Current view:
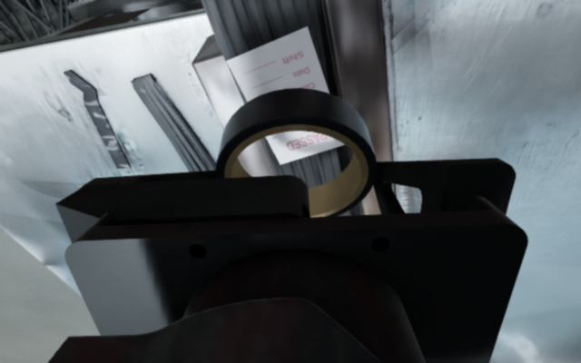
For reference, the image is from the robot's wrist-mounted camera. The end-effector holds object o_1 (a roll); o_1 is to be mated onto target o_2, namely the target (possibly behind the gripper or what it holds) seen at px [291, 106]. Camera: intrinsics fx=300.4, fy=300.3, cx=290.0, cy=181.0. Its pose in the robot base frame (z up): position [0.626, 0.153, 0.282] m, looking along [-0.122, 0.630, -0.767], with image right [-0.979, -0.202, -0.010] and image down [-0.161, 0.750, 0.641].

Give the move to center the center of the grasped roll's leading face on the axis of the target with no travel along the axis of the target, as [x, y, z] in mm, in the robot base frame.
[2.8, -1.3, 0.0]
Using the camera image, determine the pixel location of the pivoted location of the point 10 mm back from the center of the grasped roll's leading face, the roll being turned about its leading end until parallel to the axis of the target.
(295, 162)
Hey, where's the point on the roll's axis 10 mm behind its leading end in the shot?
(295, 164)
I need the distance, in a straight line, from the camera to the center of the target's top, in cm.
22.0 cm
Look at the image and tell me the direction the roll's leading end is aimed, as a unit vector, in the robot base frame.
[0.05, -0.15, -0.99]
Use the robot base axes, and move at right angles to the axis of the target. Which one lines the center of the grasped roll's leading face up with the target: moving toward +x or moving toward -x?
+x
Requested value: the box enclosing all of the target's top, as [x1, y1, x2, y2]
[225, 25, 346, 165]
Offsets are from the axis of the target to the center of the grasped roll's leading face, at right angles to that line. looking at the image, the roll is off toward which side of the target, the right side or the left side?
the right side
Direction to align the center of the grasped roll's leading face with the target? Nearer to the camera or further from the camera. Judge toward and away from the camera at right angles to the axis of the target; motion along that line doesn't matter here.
Nearer
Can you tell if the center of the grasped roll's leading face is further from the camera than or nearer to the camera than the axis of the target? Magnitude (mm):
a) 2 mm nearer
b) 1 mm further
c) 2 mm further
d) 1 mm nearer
c
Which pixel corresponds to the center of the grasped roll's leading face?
(295, 152)
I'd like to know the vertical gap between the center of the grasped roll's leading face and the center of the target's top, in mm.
54
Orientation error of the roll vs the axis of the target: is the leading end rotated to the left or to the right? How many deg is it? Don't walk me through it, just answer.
1 deg left
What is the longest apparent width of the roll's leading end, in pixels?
147
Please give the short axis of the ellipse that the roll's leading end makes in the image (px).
109
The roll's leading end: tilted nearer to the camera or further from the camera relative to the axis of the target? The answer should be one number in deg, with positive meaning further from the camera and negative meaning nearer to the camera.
-9
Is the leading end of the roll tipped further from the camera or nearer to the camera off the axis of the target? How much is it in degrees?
9 deg nearer
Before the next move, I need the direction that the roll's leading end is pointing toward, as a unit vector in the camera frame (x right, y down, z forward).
[-0.01, -0.75, 0.66]
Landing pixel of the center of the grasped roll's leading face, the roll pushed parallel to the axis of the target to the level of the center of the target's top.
(295, 109)
